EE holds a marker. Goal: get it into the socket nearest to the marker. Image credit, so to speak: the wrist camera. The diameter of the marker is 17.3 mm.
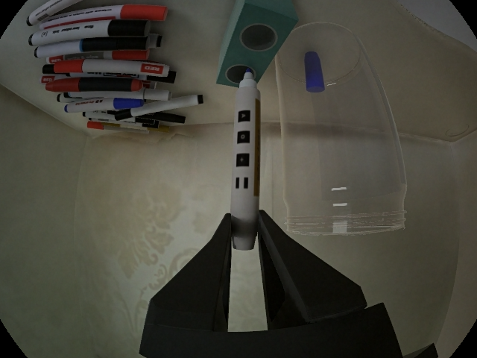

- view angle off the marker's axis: 49.0°
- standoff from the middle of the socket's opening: 0.4 mm
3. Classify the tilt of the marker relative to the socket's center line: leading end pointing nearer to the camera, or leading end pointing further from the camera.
nearer
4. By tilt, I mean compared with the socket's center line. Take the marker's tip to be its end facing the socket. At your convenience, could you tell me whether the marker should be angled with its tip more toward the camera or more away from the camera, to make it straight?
Away
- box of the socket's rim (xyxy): [226, 65, 254, 83]
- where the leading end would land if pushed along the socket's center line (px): (248,68)
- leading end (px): (248,68)
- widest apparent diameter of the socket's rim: 27 px
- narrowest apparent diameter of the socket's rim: 18 px
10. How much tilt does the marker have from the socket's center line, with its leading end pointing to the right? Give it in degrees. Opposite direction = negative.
0.5
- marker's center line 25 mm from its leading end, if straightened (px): (248,93)
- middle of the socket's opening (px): (240,74)
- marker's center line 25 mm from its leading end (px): (248,95)
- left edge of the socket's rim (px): (226,74)
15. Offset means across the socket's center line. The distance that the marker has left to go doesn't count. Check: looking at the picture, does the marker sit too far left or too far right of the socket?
Too far right
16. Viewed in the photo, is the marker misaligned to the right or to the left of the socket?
Right
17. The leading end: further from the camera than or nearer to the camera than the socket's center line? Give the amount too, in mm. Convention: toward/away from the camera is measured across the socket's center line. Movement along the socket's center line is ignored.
nearer, 7.8 mm
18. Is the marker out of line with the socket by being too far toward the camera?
Yes
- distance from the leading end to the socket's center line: 9.9 mm
